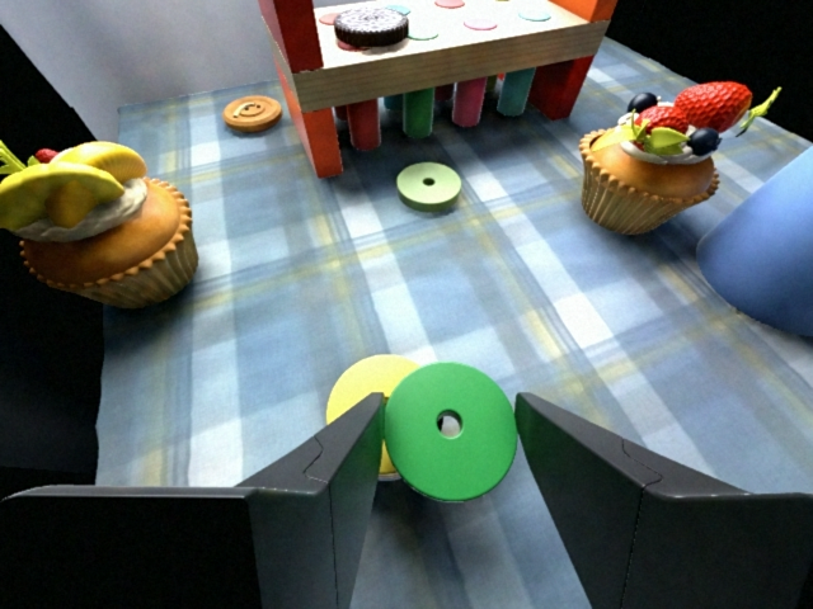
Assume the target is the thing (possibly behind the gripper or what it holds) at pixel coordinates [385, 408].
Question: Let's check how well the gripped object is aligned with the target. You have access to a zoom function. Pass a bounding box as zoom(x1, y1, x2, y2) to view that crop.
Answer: zoom(150, 119, 640, 609)
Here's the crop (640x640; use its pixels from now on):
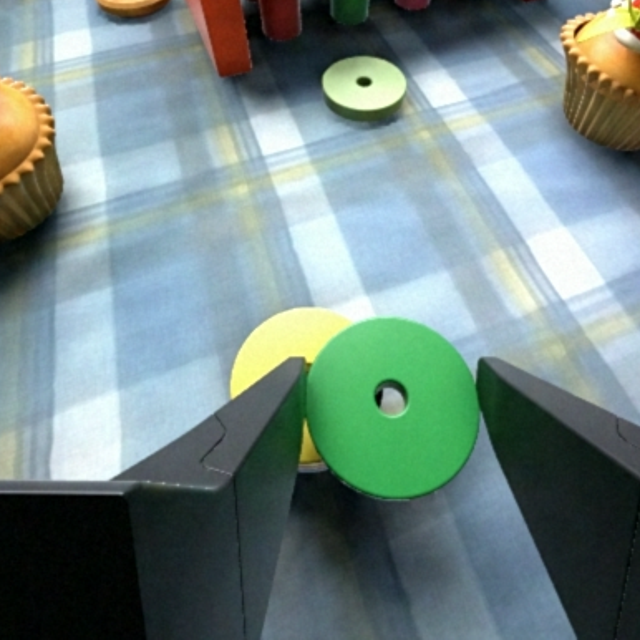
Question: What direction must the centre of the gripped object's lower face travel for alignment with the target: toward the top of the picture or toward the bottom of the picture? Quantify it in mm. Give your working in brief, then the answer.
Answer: Bottom at [388, 404], target at [307, 377]
Gap along the axis ≈ 5.4 mm
Pushed straight on, it lands at [386, 408]
Its miss has a component of 30.9 px toward the bottom of the picture
Scale that way ≈ 3.74 px/mm
Offset = 30.9 / 3.74 = 8.3 mm
So: 8.3 mm up
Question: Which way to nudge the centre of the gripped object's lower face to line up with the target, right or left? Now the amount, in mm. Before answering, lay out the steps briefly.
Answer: Bottom at [388, 404], target at [307, 377]
Gap along the axis ≈ 5.4 mm
Pushed straight on, it lands at [386, 408]
Its miss has a component of 78.2 px right
Scale that way ≈ 3.62 px/mm
Offset = 78.2 / 3.62 = 21.6 mm
So: 21.6 mm left
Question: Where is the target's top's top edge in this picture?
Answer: [310, 306]
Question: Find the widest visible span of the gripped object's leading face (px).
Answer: 177
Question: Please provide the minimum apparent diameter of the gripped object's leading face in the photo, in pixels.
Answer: 163
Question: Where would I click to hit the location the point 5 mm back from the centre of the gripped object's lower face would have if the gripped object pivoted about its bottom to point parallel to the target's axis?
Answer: [390, 399]
